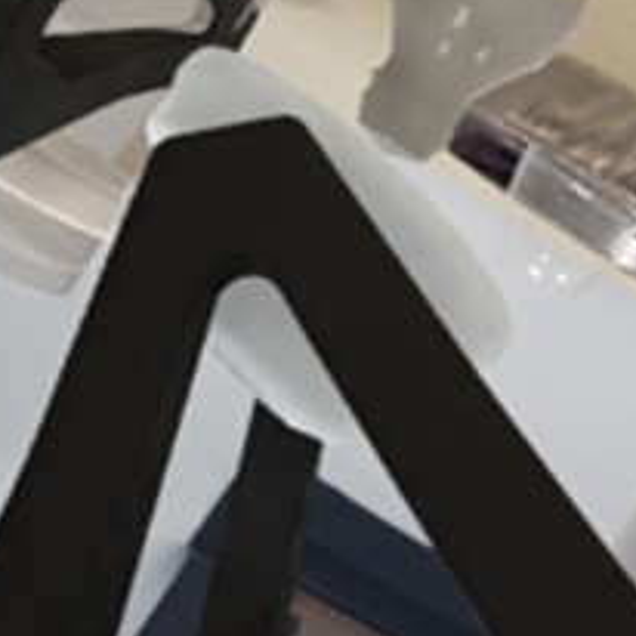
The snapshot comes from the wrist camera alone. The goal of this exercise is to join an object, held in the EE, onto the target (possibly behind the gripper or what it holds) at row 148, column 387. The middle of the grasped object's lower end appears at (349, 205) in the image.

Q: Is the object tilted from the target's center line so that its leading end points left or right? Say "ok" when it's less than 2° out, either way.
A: Right

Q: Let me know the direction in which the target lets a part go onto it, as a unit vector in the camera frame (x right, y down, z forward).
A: [0.53, -0.85, 0.05]

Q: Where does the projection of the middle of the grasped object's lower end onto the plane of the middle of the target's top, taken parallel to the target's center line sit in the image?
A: (386, 146)

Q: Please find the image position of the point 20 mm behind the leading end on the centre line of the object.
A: (234, 327)

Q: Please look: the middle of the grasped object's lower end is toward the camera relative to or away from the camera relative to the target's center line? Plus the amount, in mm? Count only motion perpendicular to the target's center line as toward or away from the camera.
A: Hard to tell from this view: somewhere between 11.0 mm toward and 11.0 mm away. A closer look or another angle would help.

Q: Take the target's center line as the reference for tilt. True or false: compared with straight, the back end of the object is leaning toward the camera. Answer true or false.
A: true

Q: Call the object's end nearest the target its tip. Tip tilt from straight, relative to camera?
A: 14° away from the camera.
